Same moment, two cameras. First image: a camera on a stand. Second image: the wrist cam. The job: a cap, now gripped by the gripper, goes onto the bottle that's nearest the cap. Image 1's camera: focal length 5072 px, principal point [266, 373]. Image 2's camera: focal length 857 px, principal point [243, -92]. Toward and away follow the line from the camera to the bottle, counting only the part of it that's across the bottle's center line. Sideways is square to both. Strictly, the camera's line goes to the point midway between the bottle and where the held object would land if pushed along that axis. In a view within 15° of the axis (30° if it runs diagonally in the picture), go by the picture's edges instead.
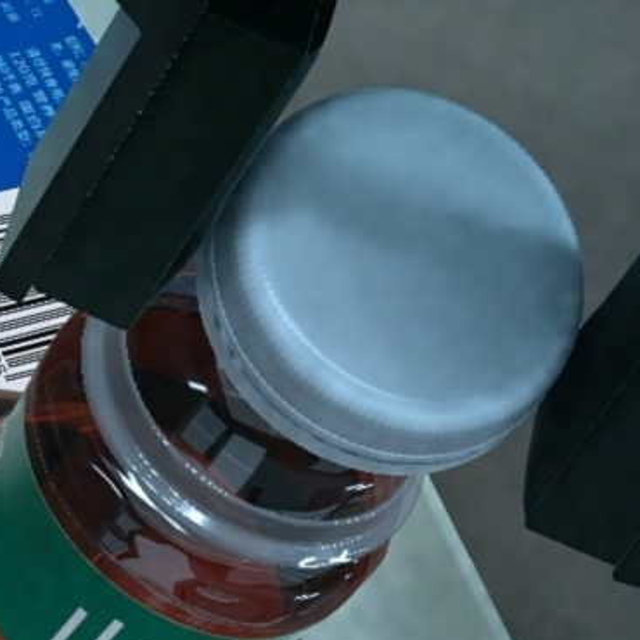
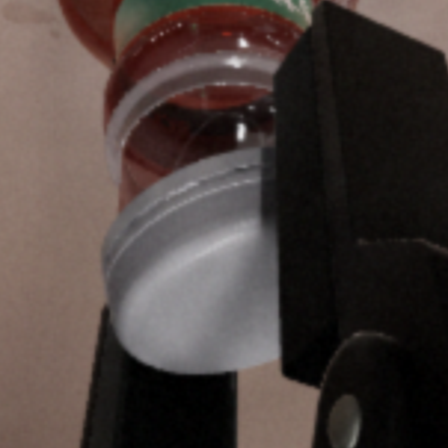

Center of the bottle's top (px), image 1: [316, 328]
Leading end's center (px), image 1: [375, 296]
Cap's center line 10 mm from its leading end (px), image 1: [410, 259]
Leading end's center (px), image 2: [233, 232]
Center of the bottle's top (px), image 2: [228, 213]
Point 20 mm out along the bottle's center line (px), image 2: [236, 323]
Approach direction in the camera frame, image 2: [-0.07, -0.45, 0.89]
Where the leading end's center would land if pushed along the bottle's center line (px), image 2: [230, 197]
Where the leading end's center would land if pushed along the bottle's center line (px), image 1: [344, 332]

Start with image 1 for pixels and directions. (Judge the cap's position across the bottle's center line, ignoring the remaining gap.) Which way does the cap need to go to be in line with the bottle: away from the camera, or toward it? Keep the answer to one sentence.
It needs to go toward the camera.

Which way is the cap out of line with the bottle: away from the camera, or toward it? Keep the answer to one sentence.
It is out of line away from the camera.

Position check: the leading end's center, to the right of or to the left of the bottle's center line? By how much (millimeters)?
Right, 3 mm

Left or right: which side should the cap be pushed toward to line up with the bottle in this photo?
left

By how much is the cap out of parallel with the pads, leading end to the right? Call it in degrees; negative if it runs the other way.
0

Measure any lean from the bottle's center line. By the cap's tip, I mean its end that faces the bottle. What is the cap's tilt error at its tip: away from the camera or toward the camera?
The tip is off by 14° away from the camera.

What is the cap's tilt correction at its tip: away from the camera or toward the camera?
The tip needs 14° toward the camera.
